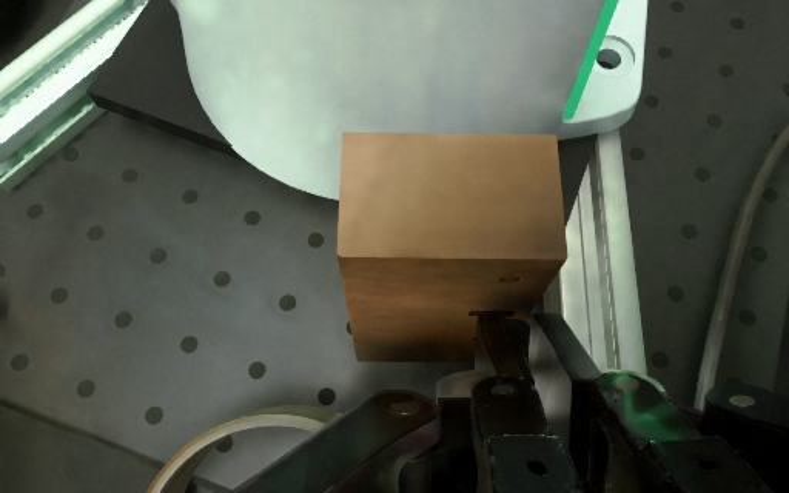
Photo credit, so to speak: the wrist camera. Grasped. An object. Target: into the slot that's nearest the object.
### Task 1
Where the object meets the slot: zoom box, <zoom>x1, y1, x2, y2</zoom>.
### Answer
<zoom>420, 250, 580, 410</zoom>
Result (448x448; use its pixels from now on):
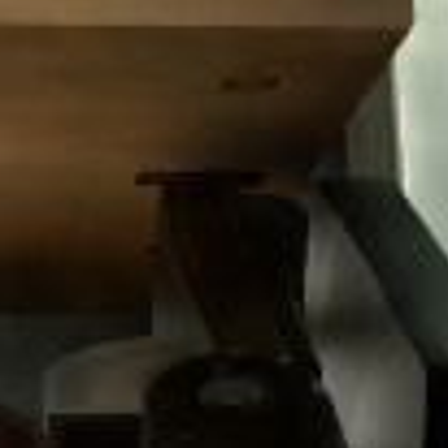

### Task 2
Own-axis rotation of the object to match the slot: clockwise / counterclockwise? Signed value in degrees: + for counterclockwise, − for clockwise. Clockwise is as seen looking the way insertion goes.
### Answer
7
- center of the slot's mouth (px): [201, 179]
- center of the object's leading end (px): [259, 196]
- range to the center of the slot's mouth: 17.9 cm
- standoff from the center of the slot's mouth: 2 mm
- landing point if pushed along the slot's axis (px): [258, 176]
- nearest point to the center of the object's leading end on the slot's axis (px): [202, 199]
